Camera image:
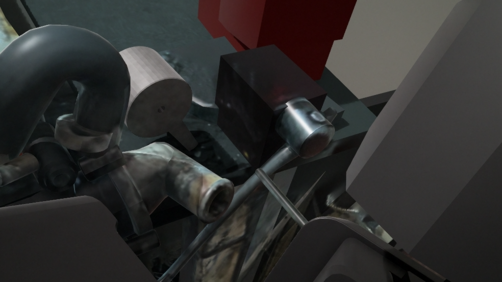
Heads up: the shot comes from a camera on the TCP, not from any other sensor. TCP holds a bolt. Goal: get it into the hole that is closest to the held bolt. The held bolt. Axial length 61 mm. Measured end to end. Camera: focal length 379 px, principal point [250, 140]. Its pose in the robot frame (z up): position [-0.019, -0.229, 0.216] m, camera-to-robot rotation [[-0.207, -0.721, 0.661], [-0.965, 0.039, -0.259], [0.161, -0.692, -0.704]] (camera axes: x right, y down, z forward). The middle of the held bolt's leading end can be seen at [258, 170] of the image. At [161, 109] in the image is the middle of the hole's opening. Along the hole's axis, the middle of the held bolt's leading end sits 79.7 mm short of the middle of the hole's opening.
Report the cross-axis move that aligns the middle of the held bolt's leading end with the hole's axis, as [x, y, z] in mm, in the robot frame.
[-4.7, 9.2, -15.8]
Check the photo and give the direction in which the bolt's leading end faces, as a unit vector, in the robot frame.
[0.94, 0.29, -0.18]
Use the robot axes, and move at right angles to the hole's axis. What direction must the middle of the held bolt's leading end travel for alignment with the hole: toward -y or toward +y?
+y
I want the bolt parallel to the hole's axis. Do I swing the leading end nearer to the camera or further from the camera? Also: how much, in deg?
14° nearer
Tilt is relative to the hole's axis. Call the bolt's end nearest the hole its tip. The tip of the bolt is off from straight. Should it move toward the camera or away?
toward
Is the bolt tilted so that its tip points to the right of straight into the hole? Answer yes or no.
yes
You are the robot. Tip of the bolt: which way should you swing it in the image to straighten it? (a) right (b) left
b
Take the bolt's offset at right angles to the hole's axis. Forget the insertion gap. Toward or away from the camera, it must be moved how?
Away from the camera
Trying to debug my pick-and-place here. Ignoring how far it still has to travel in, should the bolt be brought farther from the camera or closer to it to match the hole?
Farther
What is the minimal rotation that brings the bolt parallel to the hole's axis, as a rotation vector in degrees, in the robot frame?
[5, -9, 10]
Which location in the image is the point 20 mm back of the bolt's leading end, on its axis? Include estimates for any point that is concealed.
[279, 195]
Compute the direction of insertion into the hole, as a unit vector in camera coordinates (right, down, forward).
[-0.62, -0.63, 0.47]
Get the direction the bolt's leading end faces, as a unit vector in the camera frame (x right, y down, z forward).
[-0.50, -0.54, 0.67]
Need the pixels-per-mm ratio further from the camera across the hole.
1.1
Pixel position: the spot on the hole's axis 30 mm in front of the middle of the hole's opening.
[187, 139]
